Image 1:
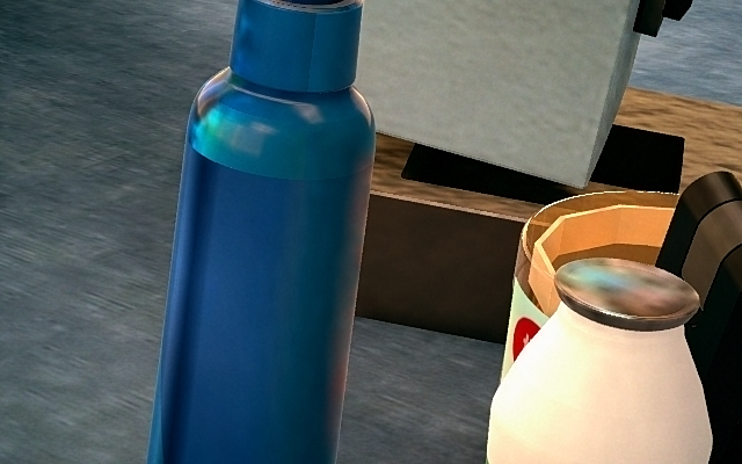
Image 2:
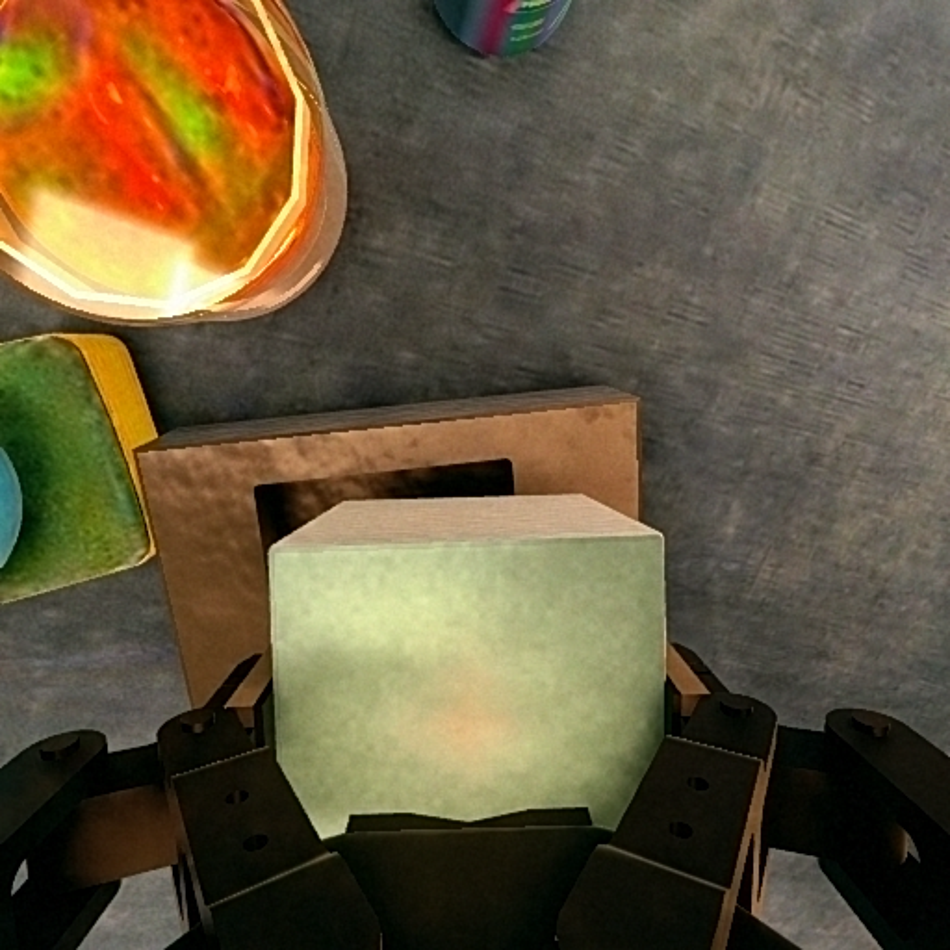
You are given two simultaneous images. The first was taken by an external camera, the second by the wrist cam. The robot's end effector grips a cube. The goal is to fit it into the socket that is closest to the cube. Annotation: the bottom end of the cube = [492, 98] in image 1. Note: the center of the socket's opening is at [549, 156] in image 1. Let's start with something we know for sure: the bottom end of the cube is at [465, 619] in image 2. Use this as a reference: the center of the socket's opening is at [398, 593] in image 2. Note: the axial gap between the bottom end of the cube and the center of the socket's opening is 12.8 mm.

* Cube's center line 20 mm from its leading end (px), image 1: [505, 38]
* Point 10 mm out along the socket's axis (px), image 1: [555, 124]
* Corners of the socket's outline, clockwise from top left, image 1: [438, 92], [685, 137], [674, 228], [399, 178]
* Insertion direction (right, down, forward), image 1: [-0.13, 0.91, 0.38]
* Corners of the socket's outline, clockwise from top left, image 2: [249, 485], [512, 457], [529, 687], [292, 718]
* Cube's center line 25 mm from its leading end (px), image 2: [465, 647]
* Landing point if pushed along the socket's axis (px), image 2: [462, 600]
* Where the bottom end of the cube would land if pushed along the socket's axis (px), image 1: [486, 138]
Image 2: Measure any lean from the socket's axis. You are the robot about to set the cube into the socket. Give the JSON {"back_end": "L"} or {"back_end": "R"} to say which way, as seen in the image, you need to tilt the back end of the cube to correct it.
{"back_end": "R"}
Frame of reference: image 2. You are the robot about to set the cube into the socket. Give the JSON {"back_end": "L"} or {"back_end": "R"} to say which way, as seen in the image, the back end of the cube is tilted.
{"back_end": "L"}
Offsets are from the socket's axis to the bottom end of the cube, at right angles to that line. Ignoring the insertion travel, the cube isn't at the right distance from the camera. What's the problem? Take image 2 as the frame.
It's too far from the camera.
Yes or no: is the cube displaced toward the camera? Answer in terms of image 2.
No
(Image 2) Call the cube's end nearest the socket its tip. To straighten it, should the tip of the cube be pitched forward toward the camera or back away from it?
The tip should be pitched forward toward the camera.
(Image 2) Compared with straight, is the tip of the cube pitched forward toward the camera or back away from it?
The tip is pitched back away from the camera.
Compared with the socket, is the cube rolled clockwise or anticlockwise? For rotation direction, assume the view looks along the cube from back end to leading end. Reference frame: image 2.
Clockwise
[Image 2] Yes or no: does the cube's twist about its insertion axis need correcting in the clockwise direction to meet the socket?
No
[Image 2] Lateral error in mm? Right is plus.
19.5 mm
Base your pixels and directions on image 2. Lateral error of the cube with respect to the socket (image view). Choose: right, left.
Right
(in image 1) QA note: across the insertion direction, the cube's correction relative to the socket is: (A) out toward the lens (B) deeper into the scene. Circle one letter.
A
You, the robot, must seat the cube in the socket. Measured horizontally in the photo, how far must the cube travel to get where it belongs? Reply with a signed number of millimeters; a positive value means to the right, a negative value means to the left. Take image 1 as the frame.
+19.0 mm
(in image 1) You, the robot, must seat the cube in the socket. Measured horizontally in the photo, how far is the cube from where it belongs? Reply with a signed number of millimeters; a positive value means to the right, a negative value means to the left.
-19.0 mm
